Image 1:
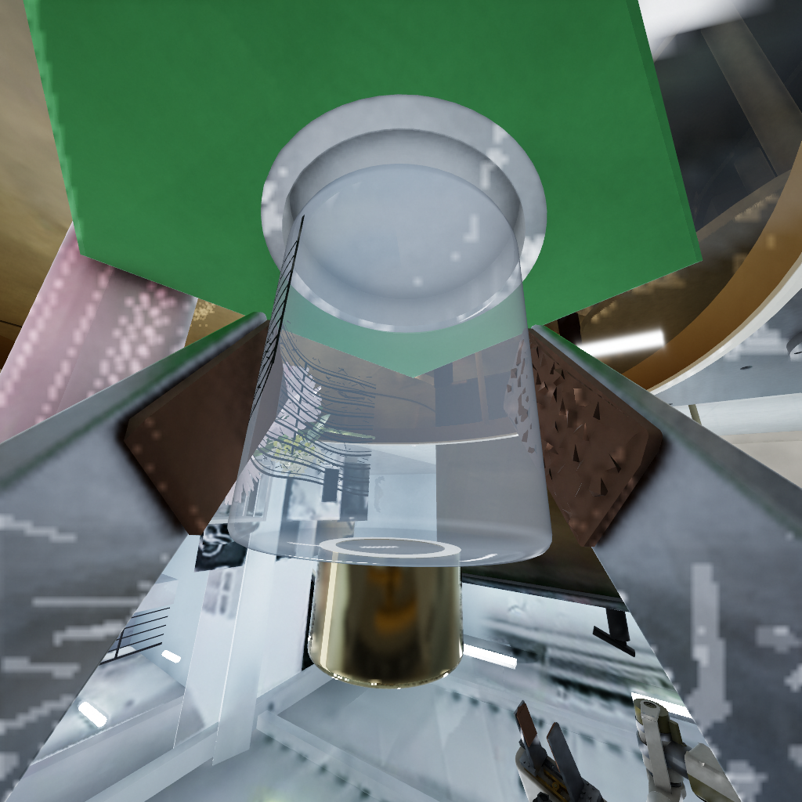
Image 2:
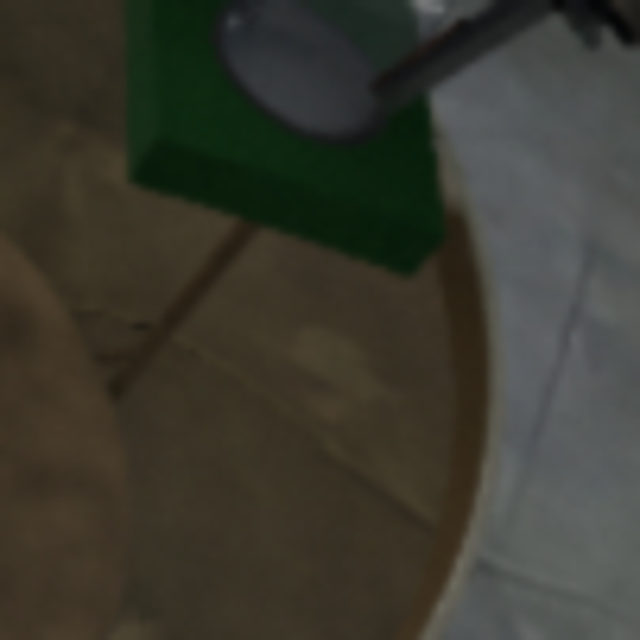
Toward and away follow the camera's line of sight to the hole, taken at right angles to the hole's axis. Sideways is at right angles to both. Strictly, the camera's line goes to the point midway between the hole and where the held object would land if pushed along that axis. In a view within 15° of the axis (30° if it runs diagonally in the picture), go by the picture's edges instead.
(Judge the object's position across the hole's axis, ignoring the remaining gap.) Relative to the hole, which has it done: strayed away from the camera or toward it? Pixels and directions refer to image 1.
away
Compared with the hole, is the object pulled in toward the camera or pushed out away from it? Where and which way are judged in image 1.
Pushed out
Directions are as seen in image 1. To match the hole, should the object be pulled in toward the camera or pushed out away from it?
Pulled in
